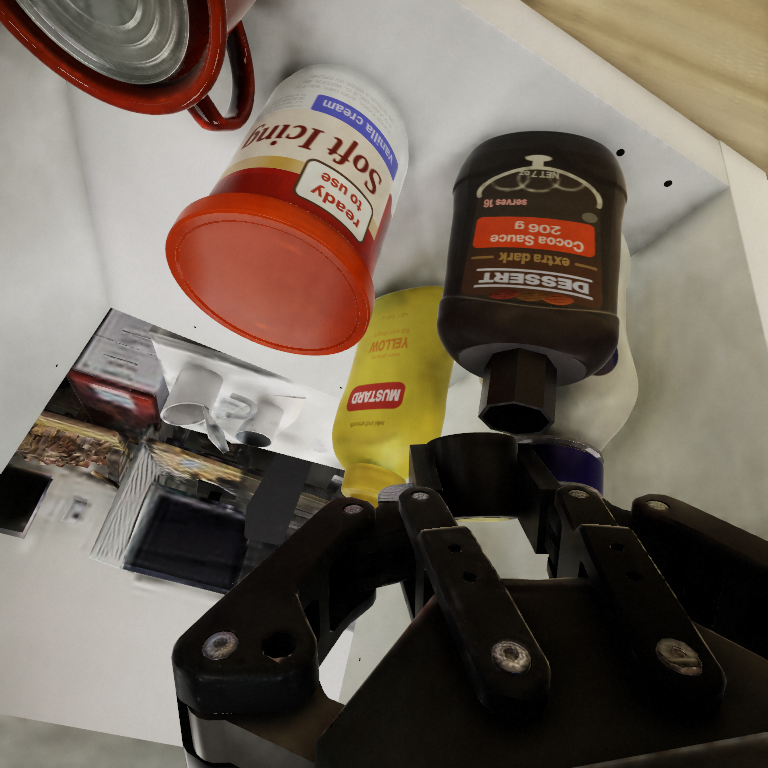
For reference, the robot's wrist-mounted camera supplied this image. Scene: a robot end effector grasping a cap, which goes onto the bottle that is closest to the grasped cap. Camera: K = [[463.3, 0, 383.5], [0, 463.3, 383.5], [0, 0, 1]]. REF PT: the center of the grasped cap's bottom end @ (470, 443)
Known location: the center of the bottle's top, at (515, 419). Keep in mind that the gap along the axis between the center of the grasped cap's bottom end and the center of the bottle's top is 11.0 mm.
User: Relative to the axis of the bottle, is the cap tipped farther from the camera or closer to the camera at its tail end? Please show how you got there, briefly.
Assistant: If it were straight, the cap would be seen about 66° from end-on
It's seen about 77° from end-on
Its tail end leans 77 - 66 = 11° farther from the camera, so its leading end points closer to the camera
So: farther
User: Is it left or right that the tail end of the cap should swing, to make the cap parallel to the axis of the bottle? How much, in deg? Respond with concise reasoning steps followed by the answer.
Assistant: Leading end at (470, 443)
20 mm back along its center line: (475, 500)
If it were straight, that would be at (463, 497)
The difference has a component of 12.3 px right
At about 3.02 px/mm, that's 12.3 / 3.02 = 4.1 mm
Its tail end leans asin(4.1 / 20) = 12° that way, so its leading end points left
So: left, 12 degrees
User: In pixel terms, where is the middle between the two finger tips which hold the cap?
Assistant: (467, 469)
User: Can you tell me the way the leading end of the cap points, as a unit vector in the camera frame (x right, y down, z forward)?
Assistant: [-0.01, -0.94, 0.35]
